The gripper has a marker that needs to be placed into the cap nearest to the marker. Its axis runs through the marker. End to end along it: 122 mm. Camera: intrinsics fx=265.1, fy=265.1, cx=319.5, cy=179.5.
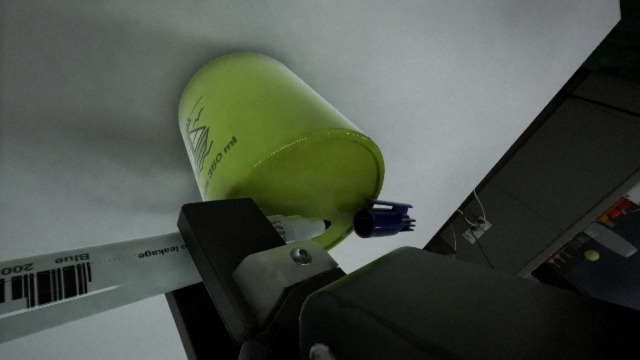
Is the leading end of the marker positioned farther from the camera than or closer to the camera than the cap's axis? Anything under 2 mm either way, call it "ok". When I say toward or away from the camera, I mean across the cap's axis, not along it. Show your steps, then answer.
Leading end at (330, 223), cap at (363, 222)
Gap along the axis ≈ 23.0 mm
Pushed straight in, it lands at (363, 222)
Its miss has a component of 0.5 px closer to the camera
Scale that way ≈ 1.53 px/mm
Offset = 0.5 / 1.53 = 0.3 mm
So: ok
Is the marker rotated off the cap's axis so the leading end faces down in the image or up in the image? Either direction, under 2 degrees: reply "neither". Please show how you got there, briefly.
Leading end at (330, 223)
50 mm back along its center line: (226, 247)
If it were straight, that would be at (218, 225)
The difference has a component of 21.6 px down in the image
At about 3.21 px/mm, that's 21.6 / 3.21 = 6.7 mm
Its rear end leans asin(6.7 / 50) = 8° that way, so its leading end points up in the image
So: up
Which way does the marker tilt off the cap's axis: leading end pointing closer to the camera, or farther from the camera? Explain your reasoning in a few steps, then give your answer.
If it were straight, the marker would be seen about 47° from end-on
It's seen about 41° from end-on
Its rear end leans 47 - 41 = 6° closer to the camera, so its leading end points farther from the camera
So: farther
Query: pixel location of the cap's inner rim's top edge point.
(362, 209)
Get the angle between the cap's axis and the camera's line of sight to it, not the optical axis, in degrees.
40
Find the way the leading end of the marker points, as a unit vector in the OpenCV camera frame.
[0.67, -0.03, 0.74]
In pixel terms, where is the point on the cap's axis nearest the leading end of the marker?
(329, 223)
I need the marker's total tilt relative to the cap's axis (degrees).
10
